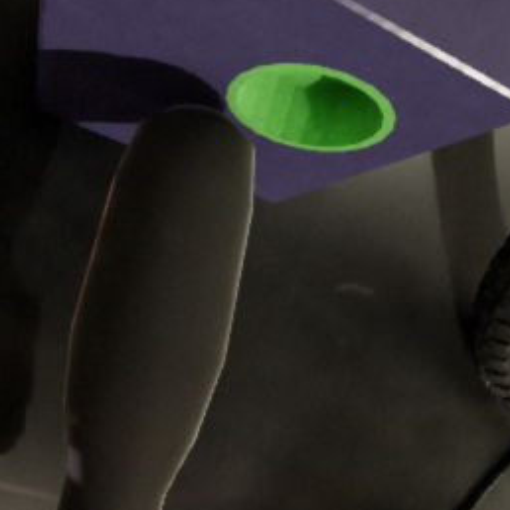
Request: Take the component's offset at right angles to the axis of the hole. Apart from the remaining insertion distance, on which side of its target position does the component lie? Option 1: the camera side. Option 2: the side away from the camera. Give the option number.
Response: 2

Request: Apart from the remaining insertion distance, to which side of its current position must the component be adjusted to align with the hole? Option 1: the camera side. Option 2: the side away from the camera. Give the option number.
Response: 1

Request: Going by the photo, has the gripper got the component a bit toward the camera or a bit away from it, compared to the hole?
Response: A bit away from the camera, 3.1 mm.

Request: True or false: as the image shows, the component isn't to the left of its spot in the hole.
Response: False

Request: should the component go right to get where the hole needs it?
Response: yes

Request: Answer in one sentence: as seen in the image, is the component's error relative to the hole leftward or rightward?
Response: Its error is leftward.
